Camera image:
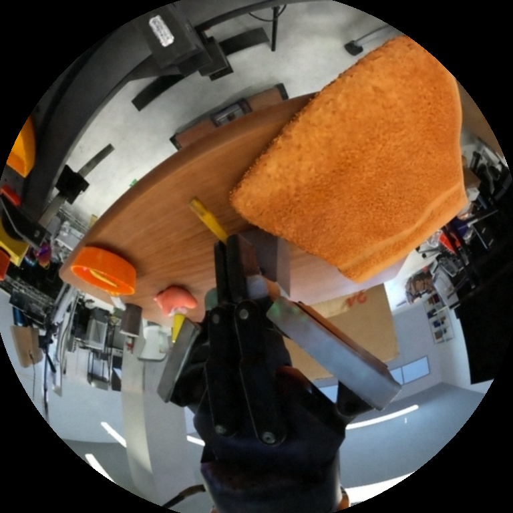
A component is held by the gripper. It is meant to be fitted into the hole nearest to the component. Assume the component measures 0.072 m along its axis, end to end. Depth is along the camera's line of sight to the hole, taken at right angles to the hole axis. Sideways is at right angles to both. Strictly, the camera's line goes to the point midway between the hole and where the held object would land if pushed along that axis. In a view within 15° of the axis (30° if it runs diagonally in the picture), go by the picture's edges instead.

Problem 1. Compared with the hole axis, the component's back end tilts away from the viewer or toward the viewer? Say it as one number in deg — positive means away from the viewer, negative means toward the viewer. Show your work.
If it were straight, the component would be seen about 34° from end-on
It's seen about 44° from end-on
Its back end leans 44 - 34 = 10° away from the viewer, so its leading end points toward the viewer
Final answer: 10
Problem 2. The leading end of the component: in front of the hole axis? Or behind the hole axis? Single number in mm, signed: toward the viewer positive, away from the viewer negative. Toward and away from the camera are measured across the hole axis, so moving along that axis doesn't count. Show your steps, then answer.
Leading end at (260, 275), hole at (260, 271)
Gap along the axis ≈ 1.4 mm
Pushed straight in, it lands at (261, 276)
Its miss has a component of 3.5 px toward the viewer
Scale that way ≈ 1.14 px/mm
Offset = 3.5 / 1.14 = 3.1 mm
Final answer: 3.1
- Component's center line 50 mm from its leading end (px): (216, 228)
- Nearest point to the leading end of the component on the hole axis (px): (260, 270)
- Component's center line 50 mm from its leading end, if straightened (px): (222, 234)
